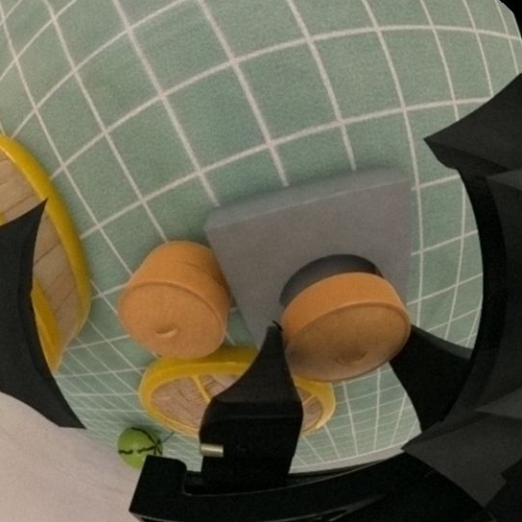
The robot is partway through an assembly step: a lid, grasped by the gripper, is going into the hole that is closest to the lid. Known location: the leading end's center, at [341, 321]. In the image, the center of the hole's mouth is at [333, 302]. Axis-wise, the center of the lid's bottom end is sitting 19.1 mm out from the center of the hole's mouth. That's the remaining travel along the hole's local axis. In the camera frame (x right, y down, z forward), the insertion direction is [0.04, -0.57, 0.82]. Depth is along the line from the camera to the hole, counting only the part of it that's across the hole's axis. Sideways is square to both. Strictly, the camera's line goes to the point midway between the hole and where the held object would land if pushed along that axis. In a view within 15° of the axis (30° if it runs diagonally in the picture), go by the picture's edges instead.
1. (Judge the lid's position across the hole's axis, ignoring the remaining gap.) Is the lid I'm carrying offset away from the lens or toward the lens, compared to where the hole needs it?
It's offset toward the lens.
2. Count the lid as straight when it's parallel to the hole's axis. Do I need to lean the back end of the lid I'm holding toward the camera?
Yes.
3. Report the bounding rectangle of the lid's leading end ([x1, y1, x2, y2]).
[280, 272, 396, 356]
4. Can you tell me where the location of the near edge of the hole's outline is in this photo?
[318, 258]
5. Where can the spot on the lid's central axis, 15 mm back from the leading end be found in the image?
[348, 345]
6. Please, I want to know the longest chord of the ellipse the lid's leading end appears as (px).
121
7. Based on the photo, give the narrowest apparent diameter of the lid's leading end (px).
77
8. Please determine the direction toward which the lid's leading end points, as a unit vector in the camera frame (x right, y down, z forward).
[0.02, -0.61, 0.80]
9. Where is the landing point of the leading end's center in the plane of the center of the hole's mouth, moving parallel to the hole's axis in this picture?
[332, 297]
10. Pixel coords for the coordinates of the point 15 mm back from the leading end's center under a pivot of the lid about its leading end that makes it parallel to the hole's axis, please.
[348, 344]
